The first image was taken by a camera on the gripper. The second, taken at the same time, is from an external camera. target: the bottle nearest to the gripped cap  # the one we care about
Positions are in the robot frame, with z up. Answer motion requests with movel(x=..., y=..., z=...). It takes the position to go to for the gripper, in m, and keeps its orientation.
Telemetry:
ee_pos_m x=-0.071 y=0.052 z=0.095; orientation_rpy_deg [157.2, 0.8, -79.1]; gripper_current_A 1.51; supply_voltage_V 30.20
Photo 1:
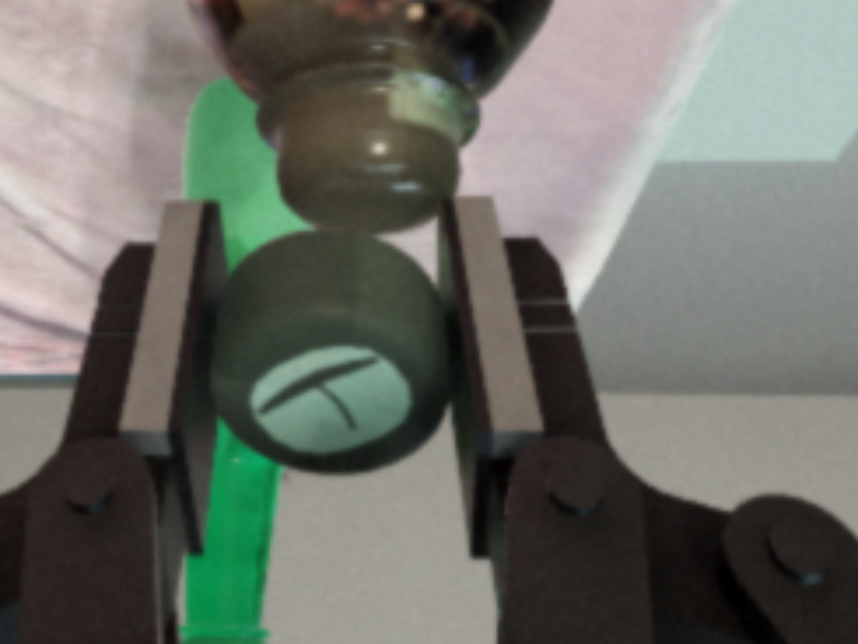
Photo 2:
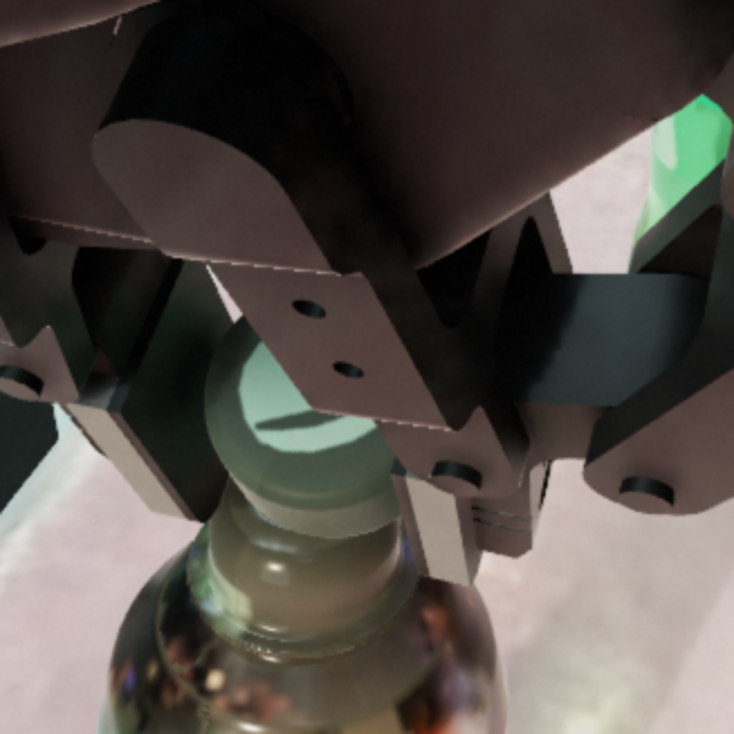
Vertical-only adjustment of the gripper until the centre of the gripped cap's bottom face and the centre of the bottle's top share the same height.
movel(x=-0.071, y=0.052, z=0.082)

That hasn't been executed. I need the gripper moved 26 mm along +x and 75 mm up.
movel(x=-0.045, y=0.052, z=0.170)
